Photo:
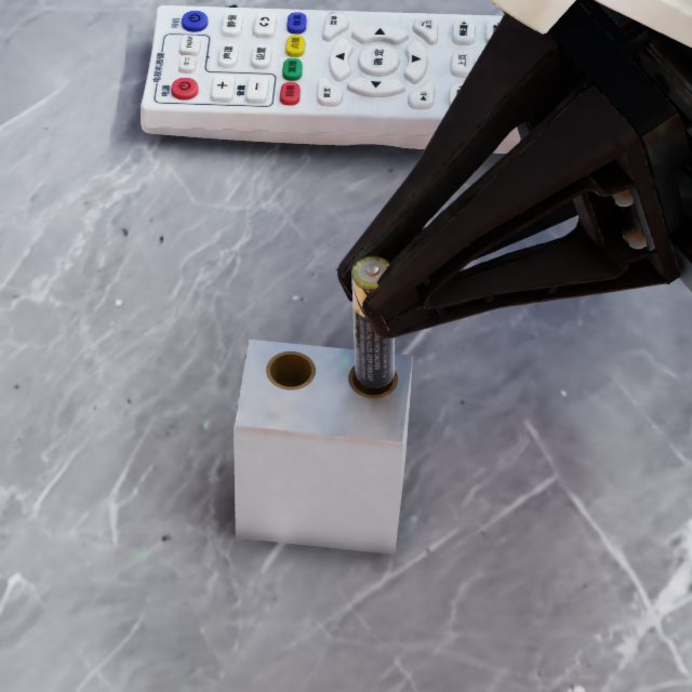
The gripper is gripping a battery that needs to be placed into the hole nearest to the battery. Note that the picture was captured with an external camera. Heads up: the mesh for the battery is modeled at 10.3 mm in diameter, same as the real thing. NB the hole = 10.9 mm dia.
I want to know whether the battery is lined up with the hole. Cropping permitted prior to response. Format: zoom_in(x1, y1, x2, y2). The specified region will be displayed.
zoom_in(320, 320, 430, 430)
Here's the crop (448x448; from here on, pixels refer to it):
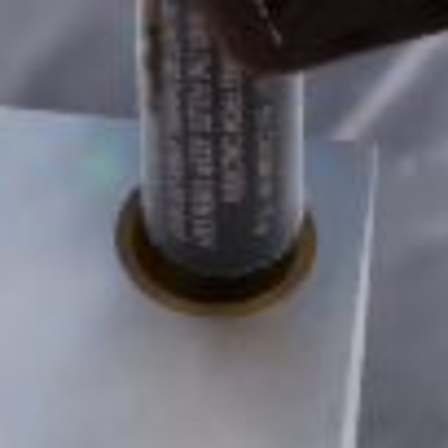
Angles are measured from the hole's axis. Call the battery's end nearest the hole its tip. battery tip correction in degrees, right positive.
-2.7
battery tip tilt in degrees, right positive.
2.7
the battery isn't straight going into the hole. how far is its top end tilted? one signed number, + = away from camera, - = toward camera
-2.7°
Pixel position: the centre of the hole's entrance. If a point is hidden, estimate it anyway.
(215, 238)
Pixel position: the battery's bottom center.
(223, 216)
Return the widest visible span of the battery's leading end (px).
160 px
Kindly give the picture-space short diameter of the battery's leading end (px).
129 px
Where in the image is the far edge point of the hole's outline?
(219, 171)
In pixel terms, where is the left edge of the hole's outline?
(131, 233)
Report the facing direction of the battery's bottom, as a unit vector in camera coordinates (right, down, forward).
[0.03, 0.59, 0.81]
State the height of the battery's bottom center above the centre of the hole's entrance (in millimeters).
2.4 mm
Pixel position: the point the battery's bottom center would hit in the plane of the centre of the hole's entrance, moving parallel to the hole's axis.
(222, 239)
